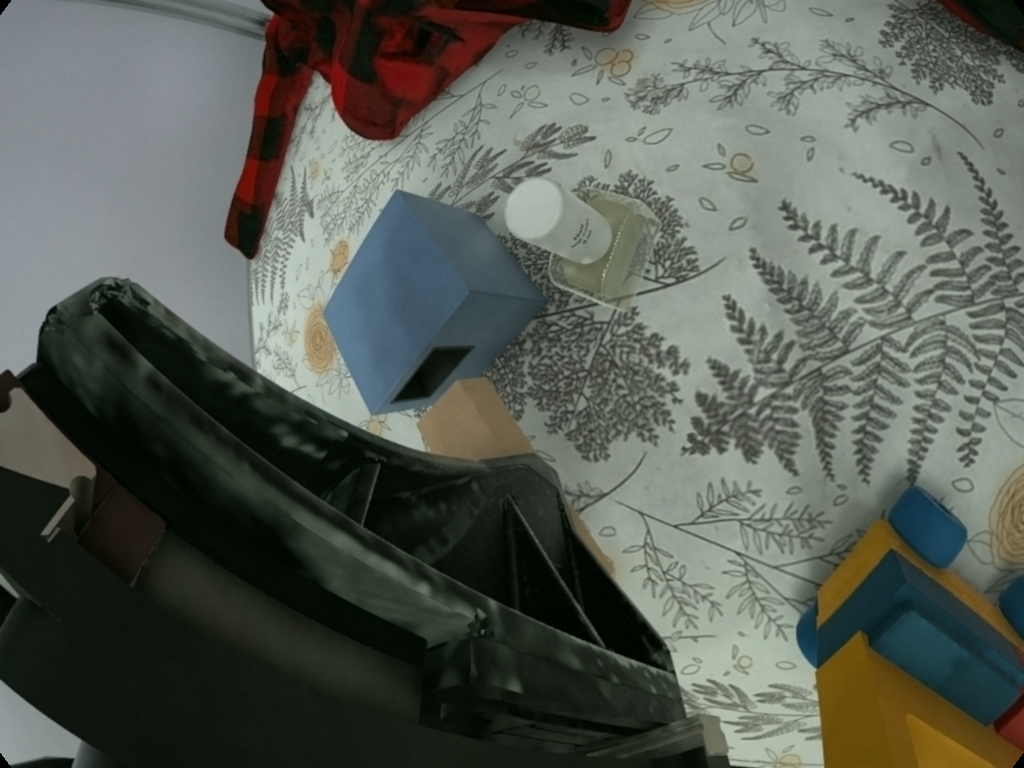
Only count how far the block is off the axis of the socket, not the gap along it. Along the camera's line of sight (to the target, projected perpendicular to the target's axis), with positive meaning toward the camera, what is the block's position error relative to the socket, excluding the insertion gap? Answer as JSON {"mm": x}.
{"mm": 12.4}
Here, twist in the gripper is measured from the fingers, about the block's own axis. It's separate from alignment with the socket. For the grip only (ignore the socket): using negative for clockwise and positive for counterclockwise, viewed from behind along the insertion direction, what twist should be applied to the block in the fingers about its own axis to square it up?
-10°
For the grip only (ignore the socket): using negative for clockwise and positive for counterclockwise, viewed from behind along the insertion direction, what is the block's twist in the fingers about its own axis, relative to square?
10°
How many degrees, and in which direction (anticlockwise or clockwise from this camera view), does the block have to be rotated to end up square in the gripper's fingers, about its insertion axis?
10°, clockwise
